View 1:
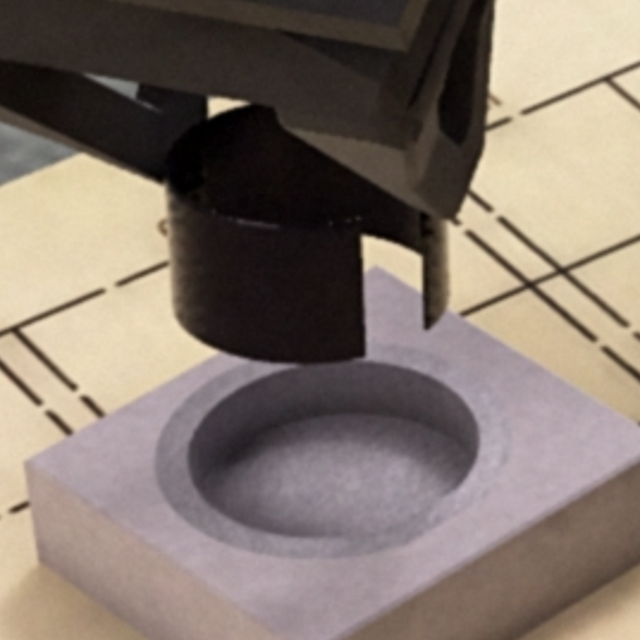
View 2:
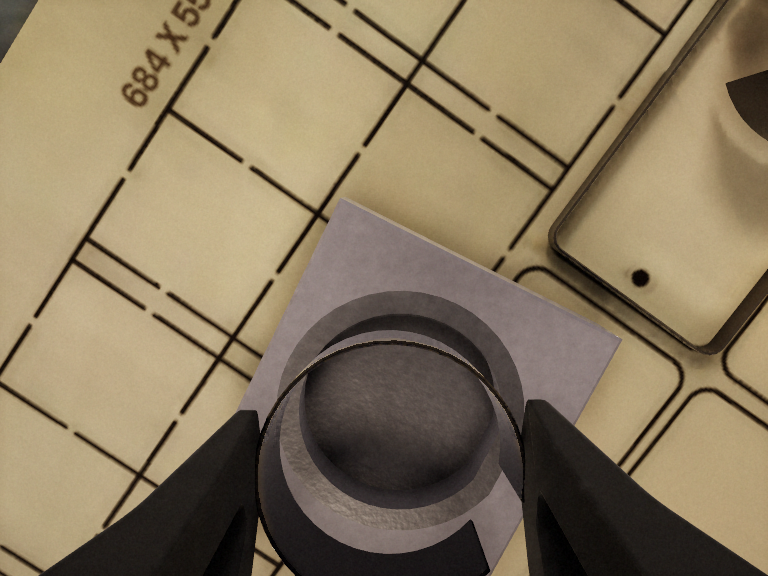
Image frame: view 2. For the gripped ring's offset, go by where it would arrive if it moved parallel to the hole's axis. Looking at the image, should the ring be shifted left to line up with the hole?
No
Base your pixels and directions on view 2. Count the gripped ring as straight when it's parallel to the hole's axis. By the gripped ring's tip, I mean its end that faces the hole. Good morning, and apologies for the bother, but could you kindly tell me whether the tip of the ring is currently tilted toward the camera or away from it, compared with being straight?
Away
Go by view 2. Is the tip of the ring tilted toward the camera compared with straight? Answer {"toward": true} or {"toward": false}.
{"toward": false}
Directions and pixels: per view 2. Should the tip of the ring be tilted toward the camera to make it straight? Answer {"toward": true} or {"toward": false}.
{"toward": true}
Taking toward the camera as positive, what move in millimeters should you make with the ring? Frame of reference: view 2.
-2.8 mm
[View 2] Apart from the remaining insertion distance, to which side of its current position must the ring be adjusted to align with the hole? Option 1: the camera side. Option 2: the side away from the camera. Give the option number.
2
